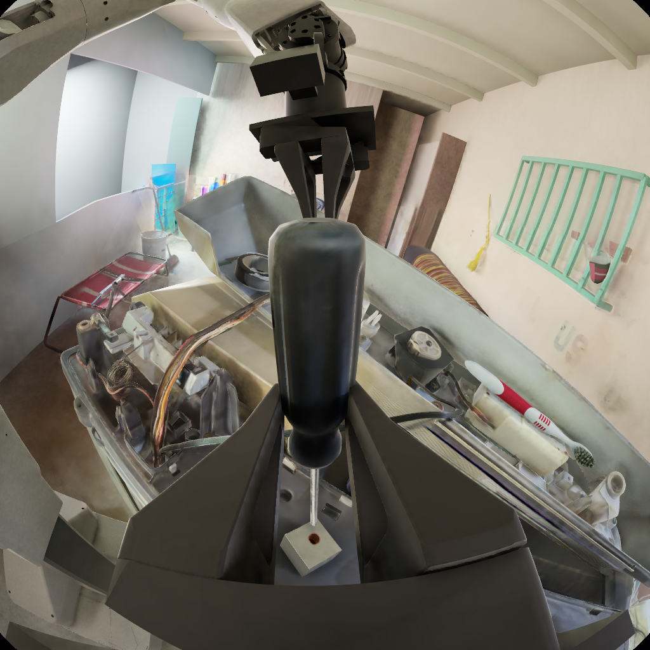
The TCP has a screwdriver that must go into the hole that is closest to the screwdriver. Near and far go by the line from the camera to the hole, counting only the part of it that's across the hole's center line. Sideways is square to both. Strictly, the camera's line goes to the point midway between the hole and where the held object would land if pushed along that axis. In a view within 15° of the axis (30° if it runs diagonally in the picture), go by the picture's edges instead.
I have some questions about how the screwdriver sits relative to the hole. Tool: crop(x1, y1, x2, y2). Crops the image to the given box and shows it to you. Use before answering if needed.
crop(280, 450, 380, 550)
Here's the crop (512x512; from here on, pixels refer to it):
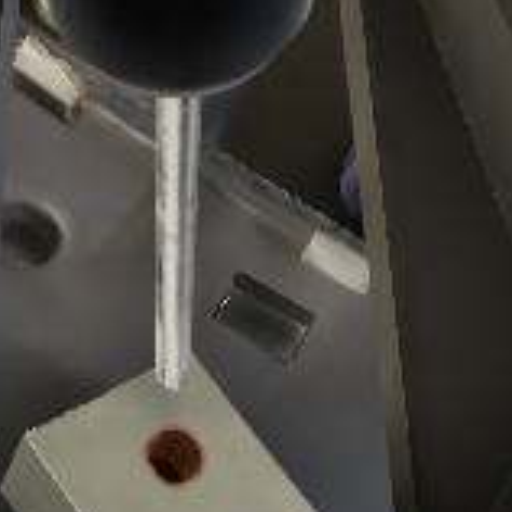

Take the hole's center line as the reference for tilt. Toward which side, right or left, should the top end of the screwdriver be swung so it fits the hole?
right

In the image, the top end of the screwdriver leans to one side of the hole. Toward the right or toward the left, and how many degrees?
Toward the left, 11°

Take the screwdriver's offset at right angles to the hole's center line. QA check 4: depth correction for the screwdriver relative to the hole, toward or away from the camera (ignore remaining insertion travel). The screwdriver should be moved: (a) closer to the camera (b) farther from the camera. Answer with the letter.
a

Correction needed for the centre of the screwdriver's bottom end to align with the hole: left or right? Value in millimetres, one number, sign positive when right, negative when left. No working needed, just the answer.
+5

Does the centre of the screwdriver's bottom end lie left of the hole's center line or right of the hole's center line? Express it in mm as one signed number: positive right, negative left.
-5
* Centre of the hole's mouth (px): (174, 456)
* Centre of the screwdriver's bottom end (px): (172, 390)
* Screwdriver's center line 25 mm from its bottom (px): (170, 311)
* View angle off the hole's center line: 22 degrees
